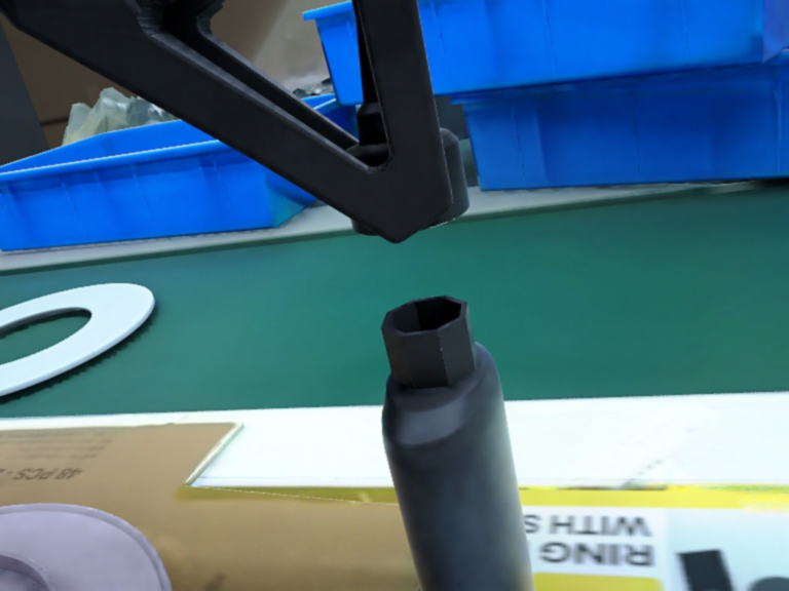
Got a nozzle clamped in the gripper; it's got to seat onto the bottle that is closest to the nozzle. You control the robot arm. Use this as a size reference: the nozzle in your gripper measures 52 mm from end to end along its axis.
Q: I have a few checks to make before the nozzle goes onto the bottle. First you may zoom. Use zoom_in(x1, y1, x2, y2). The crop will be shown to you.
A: zoom_in(270, 140, 510, 380)
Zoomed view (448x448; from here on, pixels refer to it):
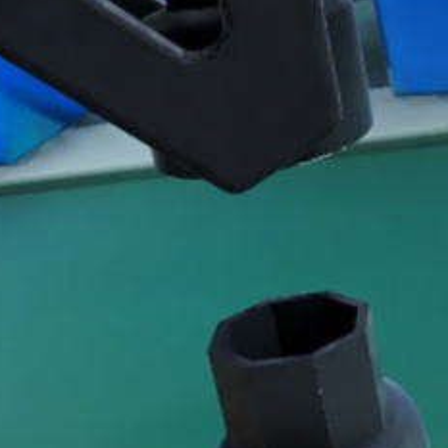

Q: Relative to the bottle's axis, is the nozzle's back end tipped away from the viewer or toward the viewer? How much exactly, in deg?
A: 2° away

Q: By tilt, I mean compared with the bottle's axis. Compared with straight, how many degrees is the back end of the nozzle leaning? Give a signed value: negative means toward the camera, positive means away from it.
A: +2°

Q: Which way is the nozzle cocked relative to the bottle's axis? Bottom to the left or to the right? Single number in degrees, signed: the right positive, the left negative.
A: 0

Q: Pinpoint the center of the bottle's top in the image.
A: (288, 327)

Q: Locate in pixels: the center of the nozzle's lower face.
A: (263, 144)

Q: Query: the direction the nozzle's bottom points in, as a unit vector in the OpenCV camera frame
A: [0.21, 0.92, 0.34]

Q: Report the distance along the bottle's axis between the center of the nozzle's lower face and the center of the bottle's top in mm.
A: 23.5 mm

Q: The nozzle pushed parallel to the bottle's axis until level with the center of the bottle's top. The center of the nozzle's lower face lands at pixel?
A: (300, 324)

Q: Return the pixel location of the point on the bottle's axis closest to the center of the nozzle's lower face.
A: (251, 147)
